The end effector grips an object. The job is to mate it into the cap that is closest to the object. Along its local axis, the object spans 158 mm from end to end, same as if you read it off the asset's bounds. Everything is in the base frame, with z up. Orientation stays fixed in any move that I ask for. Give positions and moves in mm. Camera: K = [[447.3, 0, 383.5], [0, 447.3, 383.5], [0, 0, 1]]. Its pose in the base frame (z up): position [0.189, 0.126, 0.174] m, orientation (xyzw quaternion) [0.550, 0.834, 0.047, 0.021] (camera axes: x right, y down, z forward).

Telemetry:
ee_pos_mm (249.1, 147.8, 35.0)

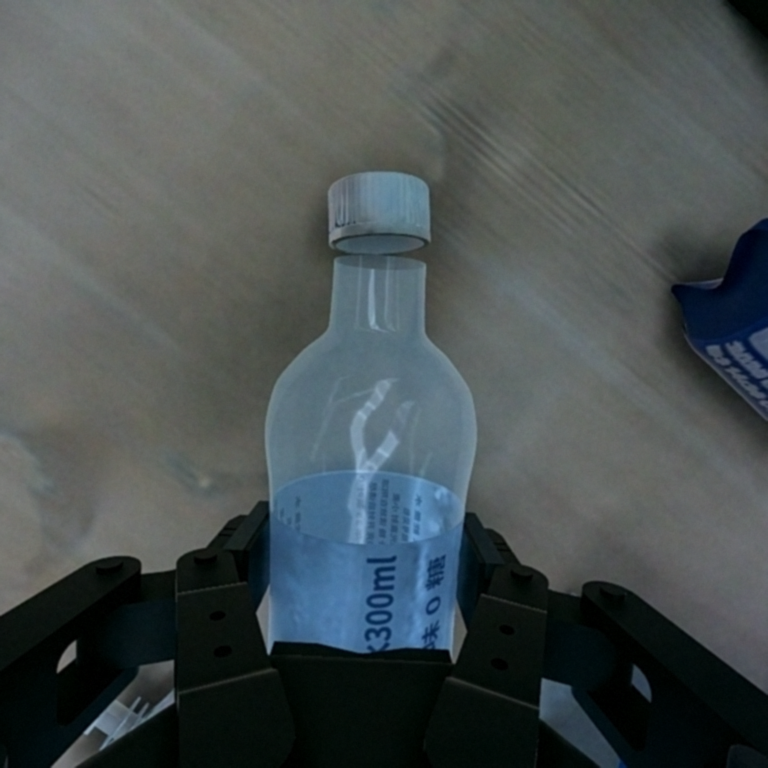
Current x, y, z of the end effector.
(249.1, 147.8, 35.0)

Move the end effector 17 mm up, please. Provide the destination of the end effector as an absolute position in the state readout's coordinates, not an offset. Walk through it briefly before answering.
Now at (249.1, 147.8, 35.0)
Move by (0.0, 0.0, 17.0)
x: 249.1 + 0.0 = 249.1
y: 147.8 + 0.0 = 147.8
z: 35.0 + 17.0 = 52.0
So: (249.1, 147.8, 52.0)
